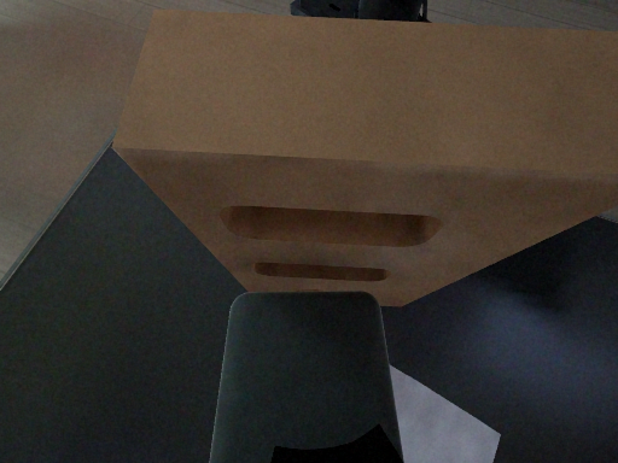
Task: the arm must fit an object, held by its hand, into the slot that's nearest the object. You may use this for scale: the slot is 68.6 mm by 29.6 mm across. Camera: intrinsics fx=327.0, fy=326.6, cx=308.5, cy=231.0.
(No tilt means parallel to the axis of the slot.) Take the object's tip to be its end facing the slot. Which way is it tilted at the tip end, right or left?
left
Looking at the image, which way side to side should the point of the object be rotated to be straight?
Right
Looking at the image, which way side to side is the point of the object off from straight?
Left
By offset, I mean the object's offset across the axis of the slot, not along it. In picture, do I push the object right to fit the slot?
Yes
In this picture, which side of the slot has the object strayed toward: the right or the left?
It has strayed toward the left.
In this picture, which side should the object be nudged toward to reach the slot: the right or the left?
It should be nudged toward the right.
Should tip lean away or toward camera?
toward
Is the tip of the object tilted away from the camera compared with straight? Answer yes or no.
yes
